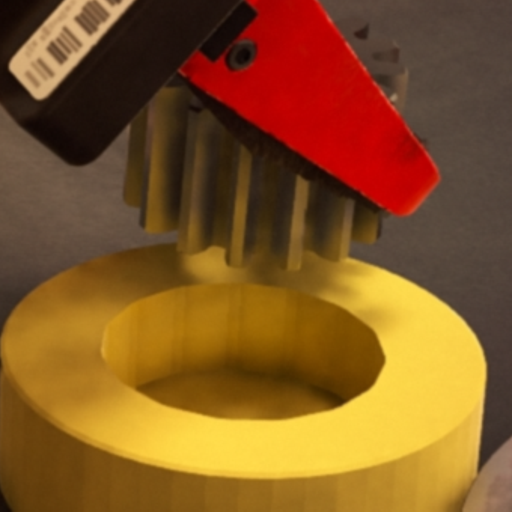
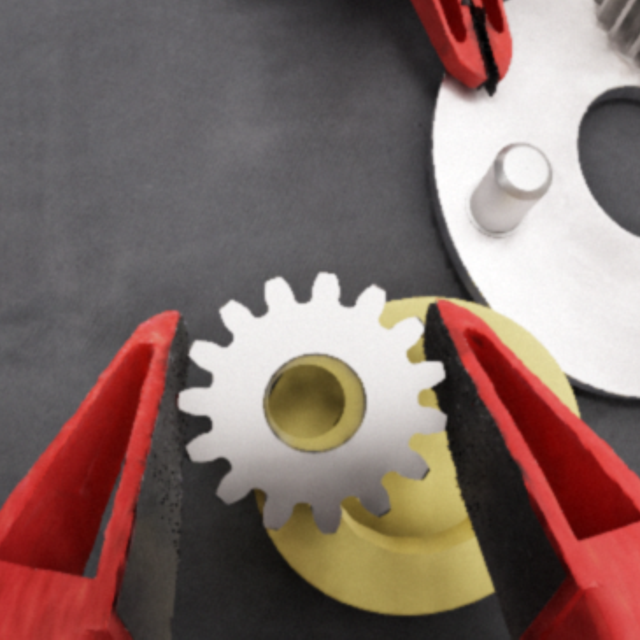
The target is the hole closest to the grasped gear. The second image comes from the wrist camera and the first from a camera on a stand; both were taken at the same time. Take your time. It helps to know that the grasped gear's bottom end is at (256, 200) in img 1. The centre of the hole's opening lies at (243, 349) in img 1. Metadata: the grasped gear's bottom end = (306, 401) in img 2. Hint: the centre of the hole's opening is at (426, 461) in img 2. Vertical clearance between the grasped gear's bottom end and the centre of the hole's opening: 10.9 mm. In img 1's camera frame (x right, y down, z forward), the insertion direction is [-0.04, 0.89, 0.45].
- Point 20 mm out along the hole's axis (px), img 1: (250, 231)
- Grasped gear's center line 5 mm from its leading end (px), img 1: (259, 173)
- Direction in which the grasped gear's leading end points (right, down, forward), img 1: [-0.07, 0.85, 0.52]
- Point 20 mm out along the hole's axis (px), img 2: (444, 472)
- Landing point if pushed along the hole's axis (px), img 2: (308, 401)
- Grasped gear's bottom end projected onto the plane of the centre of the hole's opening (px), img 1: (252, 262)
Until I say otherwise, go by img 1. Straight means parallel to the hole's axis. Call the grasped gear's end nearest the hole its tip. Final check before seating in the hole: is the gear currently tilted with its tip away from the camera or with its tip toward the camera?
It is tilted with its tip 4° away from the camera.
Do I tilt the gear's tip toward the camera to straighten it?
Yes.
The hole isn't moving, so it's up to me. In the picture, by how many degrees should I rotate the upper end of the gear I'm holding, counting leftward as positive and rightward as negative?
2°
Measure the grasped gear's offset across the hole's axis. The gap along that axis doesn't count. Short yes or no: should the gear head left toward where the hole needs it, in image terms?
Yes
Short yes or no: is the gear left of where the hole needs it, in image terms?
No
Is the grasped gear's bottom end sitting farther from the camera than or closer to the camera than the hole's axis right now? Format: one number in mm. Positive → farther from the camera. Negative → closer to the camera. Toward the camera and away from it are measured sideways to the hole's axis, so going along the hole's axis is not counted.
28.9
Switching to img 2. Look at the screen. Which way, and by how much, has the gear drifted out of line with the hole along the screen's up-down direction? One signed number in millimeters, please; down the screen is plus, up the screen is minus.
-14.7 mm
